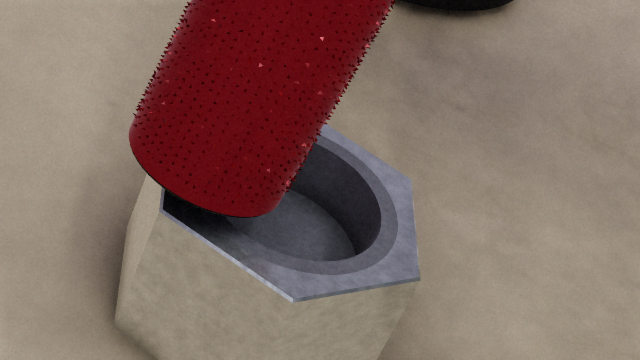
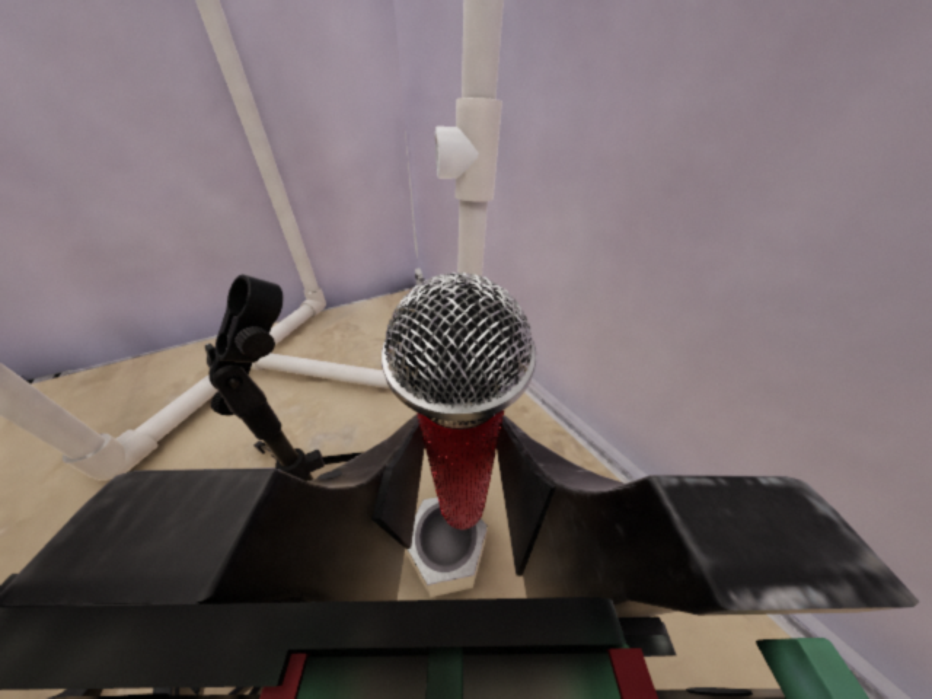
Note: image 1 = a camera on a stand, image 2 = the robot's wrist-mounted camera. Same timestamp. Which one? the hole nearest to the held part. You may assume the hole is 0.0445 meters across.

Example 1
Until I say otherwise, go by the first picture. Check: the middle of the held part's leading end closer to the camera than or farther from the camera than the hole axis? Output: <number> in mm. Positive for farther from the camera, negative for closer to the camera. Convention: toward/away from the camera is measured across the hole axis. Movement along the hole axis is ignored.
-12.2
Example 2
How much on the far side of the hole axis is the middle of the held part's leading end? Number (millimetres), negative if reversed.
-12.2
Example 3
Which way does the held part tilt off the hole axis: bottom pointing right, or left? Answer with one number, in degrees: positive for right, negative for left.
-4.5
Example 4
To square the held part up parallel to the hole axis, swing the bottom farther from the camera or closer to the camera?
farther
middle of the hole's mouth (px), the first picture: [293, 193]
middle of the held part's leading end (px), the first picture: [204, 165]
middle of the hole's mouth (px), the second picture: [446, 533]
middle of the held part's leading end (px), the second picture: [462, 504]
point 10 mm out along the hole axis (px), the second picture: [445, 529]
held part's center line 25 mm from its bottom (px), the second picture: [462, 497]
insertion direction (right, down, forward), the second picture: [-0.01, 0.79, 0.62]
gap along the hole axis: 6.5 mm
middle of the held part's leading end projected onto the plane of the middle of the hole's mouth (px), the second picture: [462, 508]
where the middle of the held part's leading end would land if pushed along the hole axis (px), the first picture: [196, 186]
